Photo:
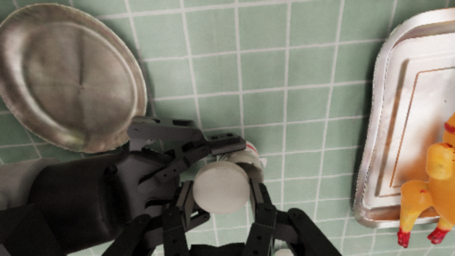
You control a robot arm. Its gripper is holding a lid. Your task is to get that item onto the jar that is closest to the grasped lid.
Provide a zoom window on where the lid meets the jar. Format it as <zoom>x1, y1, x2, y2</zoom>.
<zoom>160, 106, 310, 256</zoom>
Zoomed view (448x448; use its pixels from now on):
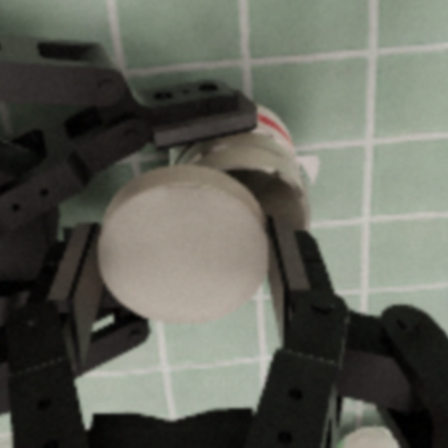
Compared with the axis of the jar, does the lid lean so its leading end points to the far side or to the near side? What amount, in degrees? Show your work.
If it were straight, the lid would be seen about 39° from end-on
It's seen about 38° from end-on
Its tail end leans 39 - 38 = 1° to the near side, so its leading end points to the far side
So: 1° to the far side
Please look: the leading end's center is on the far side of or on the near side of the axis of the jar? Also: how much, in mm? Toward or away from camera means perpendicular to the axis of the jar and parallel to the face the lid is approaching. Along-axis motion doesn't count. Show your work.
Leading end at x=184, y=235, jar at x=241, y=223
Gap along the axis ≈ 1.8 mm
Pushed straight on, it lands at x=184, y=231
Its miss has a component of 4.3 px to the far side
Scale that way ≈ 2.49 px/mm
Offset = 4.3 / 2.49 = 1.7 mm
So: 1.7 mm to the far side
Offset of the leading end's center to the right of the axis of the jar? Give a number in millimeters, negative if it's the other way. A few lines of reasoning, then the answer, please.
Leading end at x=184, y=235, jar at x=241, y=223
Gap along the axis ≈ 1.8 mm
Pushed straight on, it lands at x=184, y=231
Its miss has a component of 57.1 px left
Scale that way ≈ 3.06 px/mm
Offset = 57.1 / 3.06 = 18.7 mm
So: -18.7
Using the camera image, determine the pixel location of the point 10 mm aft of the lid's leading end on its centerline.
x=183, y=256
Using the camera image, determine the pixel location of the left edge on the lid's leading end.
x=102, y=239
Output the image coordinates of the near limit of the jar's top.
x=238, y=162
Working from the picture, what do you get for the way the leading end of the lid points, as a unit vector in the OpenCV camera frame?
[-0.01, -0.36, 0.93]
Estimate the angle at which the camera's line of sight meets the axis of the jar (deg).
39
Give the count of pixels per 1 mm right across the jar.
3.1
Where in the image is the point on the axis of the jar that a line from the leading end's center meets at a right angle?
x=241, y=227
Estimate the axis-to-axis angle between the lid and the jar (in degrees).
2
